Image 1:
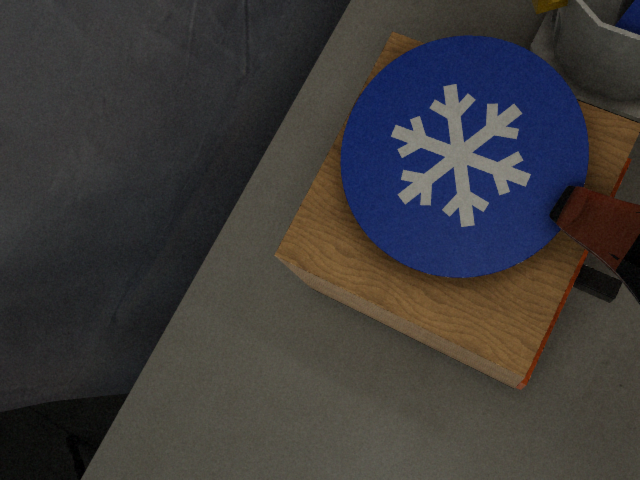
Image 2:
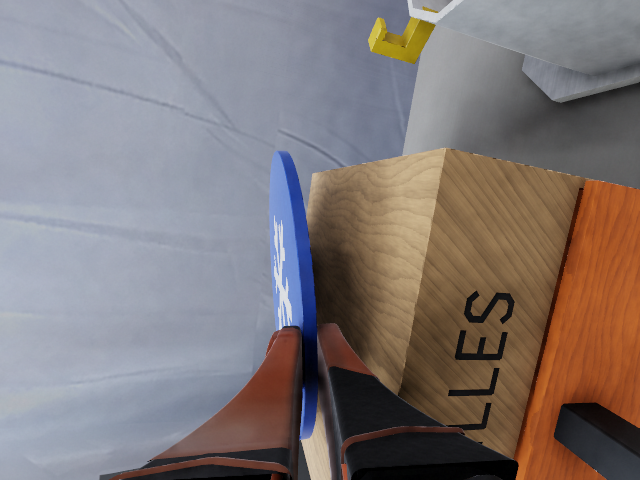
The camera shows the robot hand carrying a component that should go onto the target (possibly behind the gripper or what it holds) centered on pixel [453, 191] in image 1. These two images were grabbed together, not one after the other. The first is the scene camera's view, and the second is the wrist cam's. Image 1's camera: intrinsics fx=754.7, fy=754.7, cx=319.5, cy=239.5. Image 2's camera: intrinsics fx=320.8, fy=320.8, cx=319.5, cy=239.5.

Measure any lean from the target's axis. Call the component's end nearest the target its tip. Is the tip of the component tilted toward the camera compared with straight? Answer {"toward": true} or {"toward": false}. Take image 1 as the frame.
{"toward": false}
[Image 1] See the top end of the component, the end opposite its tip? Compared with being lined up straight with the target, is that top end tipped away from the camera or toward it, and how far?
Toward the camera, 8 degrees.
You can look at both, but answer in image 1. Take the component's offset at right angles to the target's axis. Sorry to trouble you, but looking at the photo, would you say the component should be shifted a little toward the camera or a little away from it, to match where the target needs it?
toward
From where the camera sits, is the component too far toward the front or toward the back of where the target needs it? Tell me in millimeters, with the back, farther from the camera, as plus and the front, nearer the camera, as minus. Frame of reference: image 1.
+15 mm
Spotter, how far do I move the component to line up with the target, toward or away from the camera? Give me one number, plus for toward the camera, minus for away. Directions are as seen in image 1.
+15 mm
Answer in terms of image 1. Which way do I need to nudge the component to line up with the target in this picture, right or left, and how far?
Left, 5 mm
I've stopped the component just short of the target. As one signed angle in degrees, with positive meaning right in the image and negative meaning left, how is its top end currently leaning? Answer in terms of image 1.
-6°
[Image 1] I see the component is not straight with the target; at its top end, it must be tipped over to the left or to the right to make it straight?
It must be tipped to the right.
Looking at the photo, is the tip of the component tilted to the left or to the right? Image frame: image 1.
To the right.
